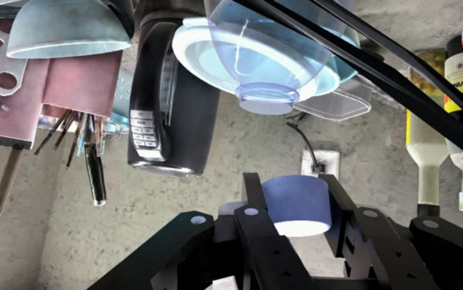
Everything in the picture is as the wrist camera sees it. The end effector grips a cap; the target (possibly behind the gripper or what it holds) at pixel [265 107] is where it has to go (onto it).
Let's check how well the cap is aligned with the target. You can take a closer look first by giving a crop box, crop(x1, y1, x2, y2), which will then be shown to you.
crop(180, 50, 390, 260)
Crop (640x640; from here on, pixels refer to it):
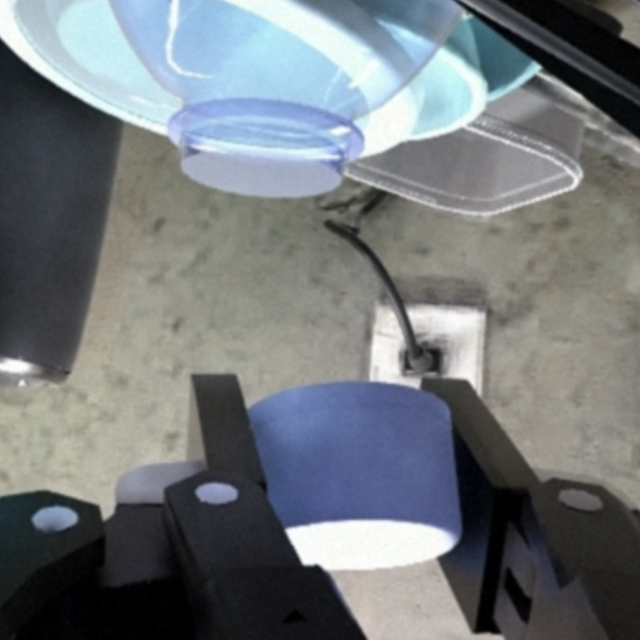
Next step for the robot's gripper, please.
Swing the cap's back end 8° to the left and 16° further from the camera, pivoting on its leading end. Shift the cap 15.7 mm to the left and 1.6 mm further from the camera. Then guide it straight on.
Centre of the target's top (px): (260,175)
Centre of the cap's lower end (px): (343,419)
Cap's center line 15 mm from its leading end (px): (351,522)
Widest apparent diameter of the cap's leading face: 210 px
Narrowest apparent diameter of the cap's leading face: 73 px
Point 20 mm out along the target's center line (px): (247,301)
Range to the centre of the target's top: 16.9 cm
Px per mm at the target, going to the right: 6.5
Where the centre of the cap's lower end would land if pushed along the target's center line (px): (364,180)
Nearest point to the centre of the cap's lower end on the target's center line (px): (236,409)
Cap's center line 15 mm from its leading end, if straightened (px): (334,524)
